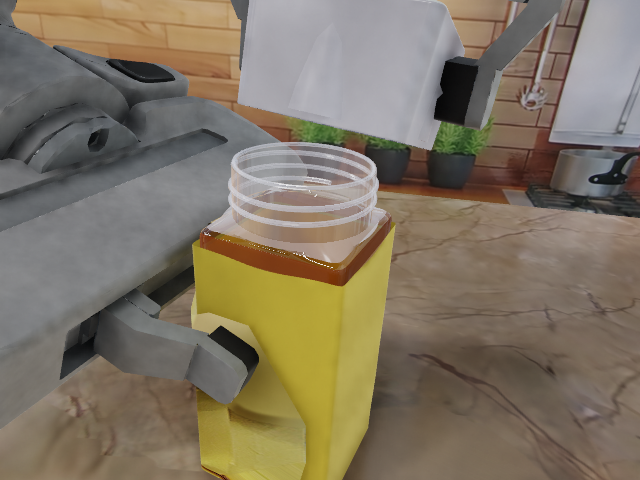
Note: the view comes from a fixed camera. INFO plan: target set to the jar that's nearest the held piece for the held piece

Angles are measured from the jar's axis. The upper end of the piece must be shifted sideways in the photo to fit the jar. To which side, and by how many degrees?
Left, 10°
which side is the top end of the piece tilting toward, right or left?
right
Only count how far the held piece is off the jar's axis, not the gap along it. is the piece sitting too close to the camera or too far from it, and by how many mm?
too close to the camera, 2.1 mm
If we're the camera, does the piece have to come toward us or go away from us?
away from us
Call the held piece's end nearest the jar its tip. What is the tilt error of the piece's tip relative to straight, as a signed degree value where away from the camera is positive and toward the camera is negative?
-14°
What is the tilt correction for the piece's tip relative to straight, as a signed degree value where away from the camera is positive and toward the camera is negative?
+14°
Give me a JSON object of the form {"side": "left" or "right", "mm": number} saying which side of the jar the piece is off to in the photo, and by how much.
{"side": "right", "mm": 11.5}
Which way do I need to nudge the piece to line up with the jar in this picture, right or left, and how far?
Left, 11.5 mm
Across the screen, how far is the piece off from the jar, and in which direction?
11.5 mm to the right
